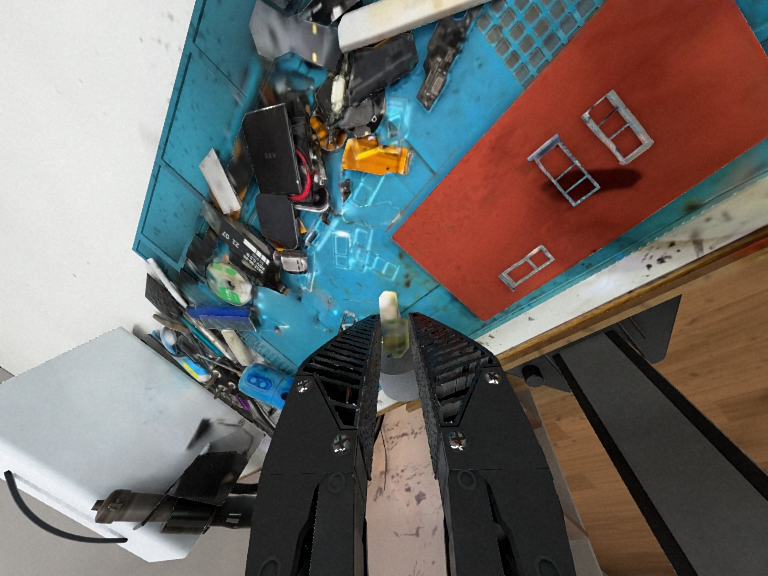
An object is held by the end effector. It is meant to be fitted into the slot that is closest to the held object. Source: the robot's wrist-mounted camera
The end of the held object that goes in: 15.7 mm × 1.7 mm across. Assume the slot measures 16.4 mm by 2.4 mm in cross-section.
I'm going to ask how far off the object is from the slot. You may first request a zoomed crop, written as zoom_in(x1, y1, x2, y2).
zoom_in(330, 260, 460, 390)
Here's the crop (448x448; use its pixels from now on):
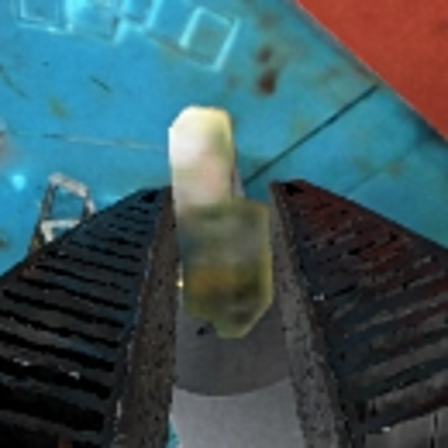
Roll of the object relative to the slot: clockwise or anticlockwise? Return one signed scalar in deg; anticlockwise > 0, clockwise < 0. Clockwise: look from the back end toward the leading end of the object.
1
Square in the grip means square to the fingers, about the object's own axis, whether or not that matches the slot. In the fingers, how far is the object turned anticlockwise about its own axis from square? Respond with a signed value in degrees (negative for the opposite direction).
4
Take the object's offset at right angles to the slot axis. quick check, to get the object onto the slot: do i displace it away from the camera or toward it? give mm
away from the camera, 4.8 mm
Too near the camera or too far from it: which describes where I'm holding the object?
Too near the camera.
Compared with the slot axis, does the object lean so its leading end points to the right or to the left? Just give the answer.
left
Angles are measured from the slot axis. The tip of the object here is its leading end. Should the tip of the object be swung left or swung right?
It should be swung right.
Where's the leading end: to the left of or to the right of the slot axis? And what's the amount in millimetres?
left, 1.4 mm
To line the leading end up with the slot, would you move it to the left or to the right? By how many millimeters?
right, 1.4 mm
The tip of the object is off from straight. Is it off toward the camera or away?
away
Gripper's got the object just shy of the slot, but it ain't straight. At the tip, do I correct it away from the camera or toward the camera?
Toward
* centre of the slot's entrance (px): [240, 321]
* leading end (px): [236, 336]
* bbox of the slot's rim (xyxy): [196, 308, 284, 335]
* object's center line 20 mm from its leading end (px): [215, 243]
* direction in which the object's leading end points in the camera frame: [0.20, 0.88, 0.43]
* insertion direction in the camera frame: [0.28, 0.88, 0.38]
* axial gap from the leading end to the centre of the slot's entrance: 1.0 mm
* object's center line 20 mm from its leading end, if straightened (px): [205, 242]
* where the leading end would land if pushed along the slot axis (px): [238, 341]
